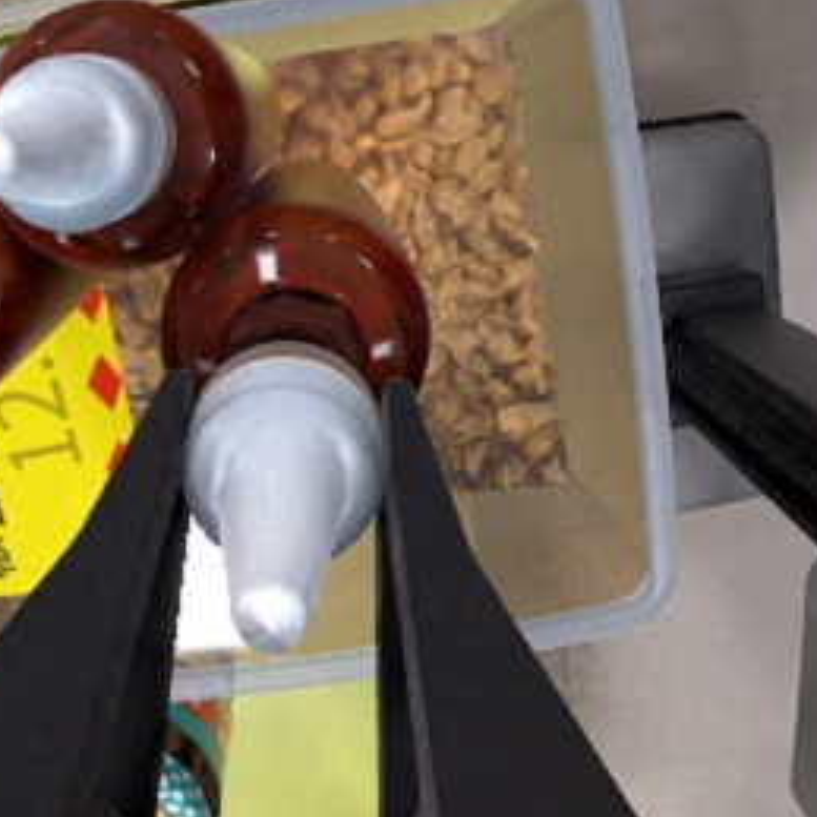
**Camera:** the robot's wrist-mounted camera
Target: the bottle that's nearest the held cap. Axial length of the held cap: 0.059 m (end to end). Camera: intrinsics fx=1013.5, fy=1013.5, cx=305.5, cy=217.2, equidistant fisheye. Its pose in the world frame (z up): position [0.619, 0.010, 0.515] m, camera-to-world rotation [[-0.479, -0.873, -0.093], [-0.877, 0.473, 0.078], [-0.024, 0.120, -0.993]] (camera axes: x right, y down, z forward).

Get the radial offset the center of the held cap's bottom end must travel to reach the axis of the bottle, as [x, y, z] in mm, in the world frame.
[4.6, -2.6, 0.0]
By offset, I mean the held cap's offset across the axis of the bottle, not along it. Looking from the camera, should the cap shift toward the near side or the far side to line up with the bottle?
Near side
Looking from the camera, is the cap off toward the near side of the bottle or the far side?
Far side
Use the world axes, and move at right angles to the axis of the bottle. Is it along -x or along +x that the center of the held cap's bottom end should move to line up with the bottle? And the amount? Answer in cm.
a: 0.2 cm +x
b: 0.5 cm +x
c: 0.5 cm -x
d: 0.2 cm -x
b
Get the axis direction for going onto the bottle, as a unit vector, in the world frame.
[0.00, 0.00, -1.00]
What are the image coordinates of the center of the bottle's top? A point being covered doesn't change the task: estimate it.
(288, 390)
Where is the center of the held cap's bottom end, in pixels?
(286, 429)
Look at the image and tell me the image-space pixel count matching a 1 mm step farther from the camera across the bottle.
6.3
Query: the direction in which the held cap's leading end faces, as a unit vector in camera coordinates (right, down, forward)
[0.01, -0.13, 0.99]
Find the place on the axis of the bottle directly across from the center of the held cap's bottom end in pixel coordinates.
(287, 396)
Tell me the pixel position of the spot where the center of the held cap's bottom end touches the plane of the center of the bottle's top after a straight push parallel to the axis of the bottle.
(287, 423)
